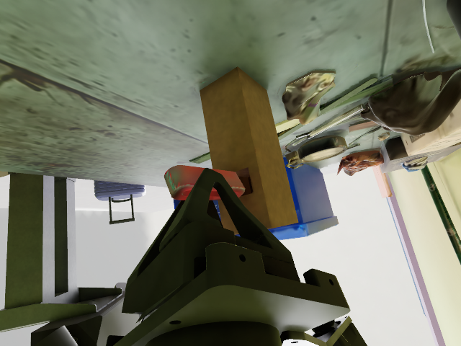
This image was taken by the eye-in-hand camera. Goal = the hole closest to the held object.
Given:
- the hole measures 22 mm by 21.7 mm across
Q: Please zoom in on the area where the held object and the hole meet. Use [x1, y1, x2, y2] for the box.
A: [170, 150, 270, 250]
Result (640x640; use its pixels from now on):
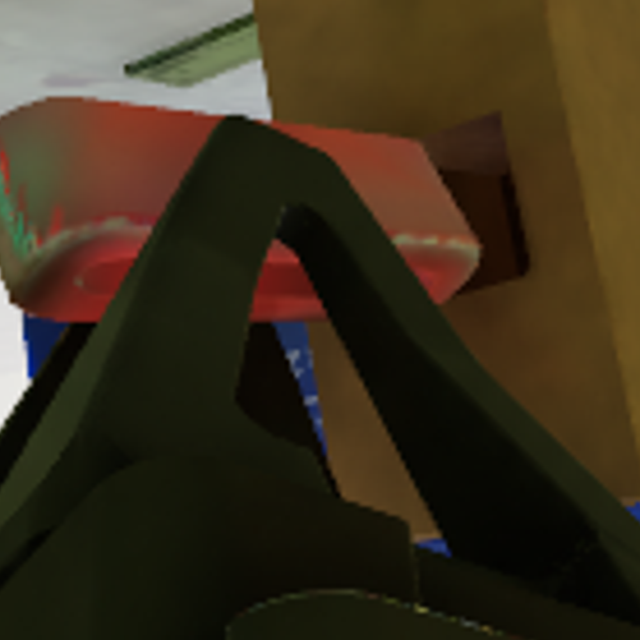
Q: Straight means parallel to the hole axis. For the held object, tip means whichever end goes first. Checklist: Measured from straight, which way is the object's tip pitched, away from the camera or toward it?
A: The tip is pitched 9° toward the camera.
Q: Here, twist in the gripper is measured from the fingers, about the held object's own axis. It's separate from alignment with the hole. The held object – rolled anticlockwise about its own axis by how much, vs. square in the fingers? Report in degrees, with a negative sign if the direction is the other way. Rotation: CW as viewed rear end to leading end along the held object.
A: 1
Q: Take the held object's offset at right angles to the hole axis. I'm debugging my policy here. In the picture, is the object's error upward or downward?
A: Downward
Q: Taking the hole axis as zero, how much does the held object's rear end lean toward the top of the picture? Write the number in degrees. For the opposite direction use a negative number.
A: -1
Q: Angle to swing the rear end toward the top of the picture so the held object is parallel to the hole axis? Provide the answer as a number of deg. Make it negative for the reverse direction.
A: 1
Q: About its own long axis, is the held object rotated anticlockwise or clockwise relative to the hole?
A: Anticlockwise
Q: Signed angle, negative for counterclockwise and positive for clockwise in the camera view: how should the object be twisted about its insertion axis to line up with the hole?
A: 24°
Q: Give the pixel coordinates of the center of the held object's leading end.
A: (438, 234)
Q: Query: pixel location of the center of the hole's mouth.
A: (445, 213)
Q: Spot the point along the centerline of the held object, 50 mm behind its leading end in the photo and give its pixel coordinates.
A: (123, 214)
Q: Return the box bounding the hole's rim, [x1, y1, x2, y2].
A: [364, 110, 532, 312]
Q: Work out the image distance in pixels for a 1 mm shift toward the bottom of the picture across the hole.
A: 7.6
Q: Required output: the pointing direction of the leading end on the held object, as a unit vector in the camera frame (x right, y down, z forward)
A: [0.70, 0.08, 0.71]
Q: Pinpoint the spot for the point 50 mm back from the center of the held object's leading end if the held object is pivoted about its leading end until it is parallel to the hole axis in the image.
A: (172, 213)
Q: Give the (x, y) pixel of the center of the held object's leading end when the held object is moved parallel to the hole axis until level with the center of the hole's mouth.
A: (444, 235)
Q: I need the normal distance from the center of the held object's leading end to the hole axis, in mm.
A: 2.8 mm
